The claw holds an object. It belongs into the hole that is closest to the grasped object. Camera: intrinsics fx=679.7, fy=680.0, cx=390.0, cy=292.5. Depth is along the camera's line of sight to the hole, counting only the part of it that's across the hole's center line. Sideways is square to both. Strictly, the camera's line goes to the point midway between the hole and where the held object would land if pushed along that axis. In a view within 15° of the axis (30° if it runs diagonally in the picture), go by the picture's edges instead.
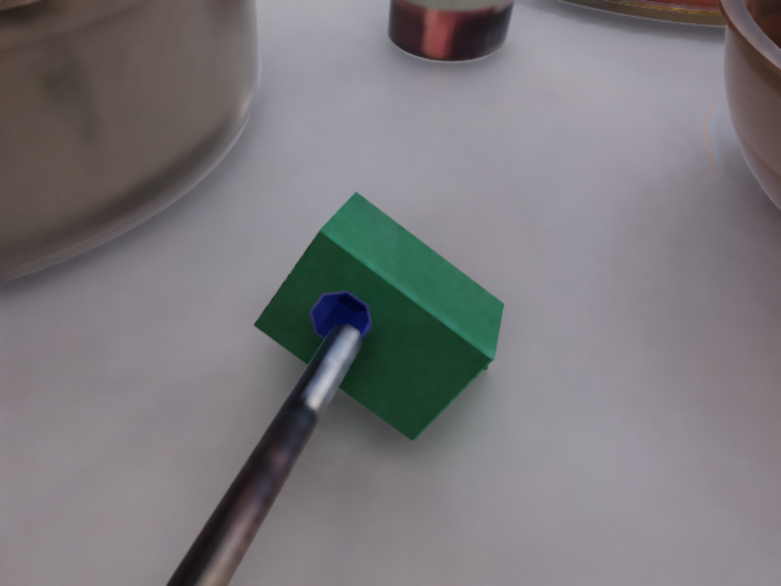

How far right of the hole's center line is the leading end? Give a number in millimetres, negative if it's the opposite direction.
3.0
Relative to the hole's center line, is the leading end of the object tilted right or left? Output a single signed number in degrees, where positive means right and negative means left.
0
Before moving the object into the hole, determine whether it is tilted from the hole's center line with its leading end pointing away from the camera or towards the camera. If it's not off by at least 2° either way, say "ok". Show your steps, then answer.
Leading end at (345, 338)
50 mm back along its center line: (249, 496)
If it were straight, that would be at (253, 493)
The difference has a component of 5.0 px away from the camera
At about 4.66 px/mm, that's 5.0 / 4.66 = 1.1 mm
Its back end leans asin(1.1 / 50) = 1° that way, so its leading end points towards the camera
Answer: ok
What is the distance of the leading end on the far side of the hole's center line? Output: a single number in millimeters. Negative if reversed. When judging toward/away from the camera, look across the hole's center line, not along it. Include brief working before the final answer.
Leading end at (345, 338), hole at (340, 319)
Gap along the axis ≈ 1.2 mm
Pushed straight in, it lands at (347, 335)
Its miss has a component of 11.0 px away from the camera
Scale that way ≈ 3.88 px/mm
Offset = 11.0 / 3.88 = 2.8 mm
Answer: 2.8
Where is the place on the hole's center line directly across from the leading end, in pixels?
(339, 321)
